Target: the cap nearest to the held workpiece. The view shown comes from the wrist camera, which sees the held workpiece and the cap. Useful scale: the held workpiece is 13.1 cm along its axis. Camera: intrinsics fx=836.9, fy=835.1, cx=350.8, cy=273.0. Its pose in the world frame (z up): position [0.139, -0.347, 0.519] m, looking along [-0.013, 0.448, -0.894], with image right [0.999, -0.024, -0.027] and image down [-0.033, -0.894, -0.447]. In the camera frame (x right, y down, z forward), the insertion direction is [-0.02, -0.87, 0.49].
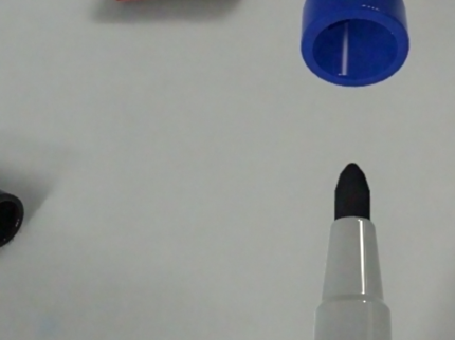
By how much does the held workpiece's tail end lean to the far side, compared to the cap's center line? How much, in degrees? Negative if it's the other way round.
9
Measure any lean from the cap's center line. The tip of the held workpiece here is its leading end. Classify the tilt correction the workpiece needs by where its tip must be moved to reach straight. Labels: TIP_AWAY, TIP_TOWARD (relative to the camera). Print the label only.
TIP_AWAY
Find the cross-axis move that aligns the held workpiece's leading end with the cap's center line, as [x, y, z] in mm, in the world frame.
[0.9, 0.4, 8.2]
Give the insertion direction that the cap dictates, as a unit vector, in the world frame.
[0.00, 1.00, -0.04]
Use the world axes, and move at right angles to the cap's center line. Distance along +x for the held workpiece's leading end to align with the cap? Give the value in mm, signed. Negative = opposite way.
0.9
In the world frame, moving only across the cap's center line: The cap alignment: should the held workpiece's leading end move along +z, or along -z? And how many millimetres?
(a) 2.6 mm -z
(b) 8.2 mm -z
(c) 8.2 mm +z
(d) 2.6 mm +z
c
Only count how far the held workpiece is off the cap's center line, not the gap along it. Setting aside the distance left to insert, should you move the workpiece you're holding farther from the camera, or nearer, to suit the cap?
Nearer
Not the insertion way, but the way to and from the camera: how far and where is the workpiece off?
8.2 mm too far from the camera
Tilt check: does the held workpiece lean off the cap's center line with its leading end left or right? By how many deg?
right, 1°
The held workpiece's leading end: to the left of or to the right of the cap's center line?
left
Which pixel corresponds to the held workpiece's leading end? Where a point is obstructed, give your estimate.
[352, 164]
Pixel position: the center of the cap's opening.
[355, 51]
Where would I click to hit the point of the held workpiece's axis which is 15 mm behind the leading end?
[352, 273]
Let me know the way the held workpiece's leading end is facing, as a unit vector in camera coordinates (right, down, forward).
[0.00, -0.94, 0.35]
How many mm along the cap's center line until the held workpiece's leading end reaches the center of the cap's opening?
11.6 mm
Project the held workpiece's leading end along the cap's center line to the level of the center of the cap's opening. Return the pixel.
[350, 94]
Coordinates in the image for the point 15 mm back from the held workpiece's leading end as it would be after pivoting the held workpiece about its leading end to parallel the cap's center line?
[355, 265]
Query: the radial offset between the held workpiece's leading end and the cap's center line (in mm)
8.2 mm
